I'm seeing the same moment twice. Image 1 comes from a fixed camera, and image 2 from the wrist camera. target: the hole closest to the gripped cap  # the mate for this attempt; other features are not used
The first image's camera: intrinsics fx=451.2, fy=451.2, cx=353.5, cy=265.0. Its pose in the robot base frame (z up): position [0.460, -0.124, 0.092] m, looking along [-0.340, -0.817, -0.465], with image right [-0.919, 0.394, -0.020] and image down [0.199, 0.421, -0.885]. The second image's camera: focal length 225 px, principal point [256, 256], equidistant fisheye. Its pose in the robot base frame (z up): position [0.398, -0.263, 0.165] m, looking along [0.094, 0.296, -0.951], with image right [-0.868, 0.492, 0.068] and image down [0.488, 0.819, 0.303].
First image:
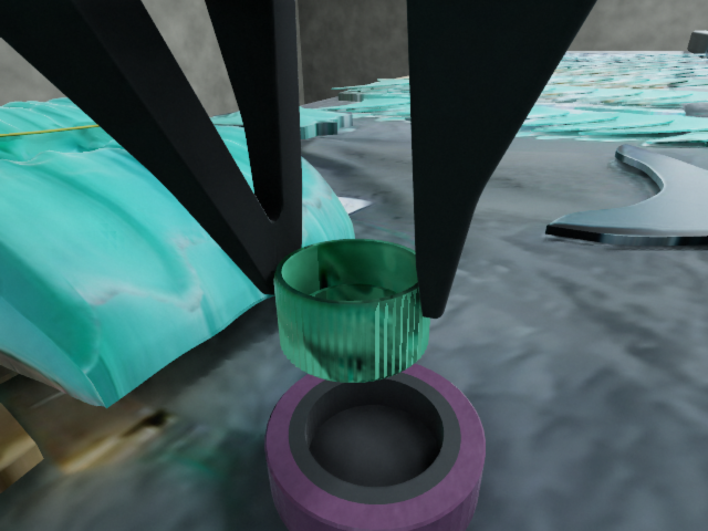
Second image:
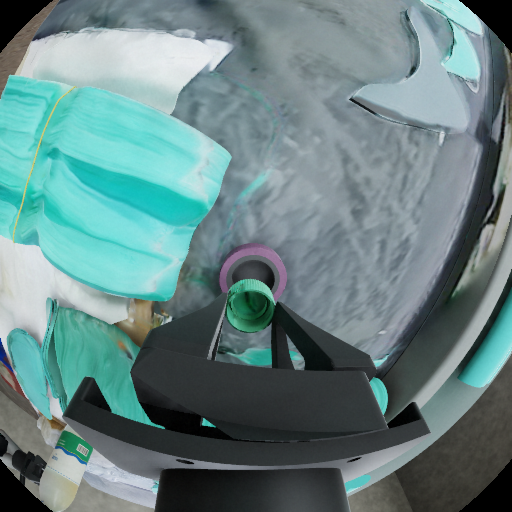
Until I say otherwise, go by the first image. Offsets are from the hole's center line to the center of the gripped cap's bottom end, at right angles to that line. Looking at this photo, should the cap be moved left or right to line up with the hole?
It should be moved right.

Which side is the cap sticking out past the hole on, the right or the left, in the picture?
left

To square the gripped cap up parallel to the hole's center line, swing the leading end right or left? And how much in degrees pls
0°

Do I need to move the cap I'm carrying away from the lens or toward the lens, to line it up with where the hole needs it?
I need to move it away from the lens.

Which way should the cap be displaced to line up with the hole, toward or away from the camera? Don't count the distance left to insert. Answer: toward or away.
away

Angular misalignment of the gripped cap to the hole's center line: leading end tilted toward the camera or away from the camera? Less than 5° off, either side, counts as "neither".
neither

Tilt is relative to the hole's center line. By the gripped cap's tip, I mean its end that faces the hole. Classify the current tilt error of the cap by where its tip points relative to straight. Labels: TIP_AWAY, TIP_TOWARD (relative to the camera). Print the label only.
TIP_TOWARD
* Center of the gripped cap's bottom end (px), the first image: [354, 337]
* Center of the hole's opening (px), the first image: [373, 425]
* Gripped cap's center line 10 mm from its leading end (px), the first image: [353, 297]
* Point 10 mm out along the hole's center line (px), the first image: [373, 394]
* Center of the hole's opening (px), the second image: [253, 280]
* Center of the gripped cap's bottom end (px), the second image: [249, 300]
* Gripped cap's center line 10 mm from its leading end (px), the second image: [249, 307]
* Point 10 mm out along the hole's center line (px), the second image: [253, 286]
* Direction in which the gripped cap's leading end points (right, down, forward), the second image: [-0.06, -0.25, 0.97]
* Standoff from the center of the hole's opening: 2.78 cm
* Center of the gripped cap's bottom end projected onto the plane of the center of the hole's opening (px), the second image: [247, 283]
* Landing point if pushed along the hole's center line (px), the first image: [356, 430]
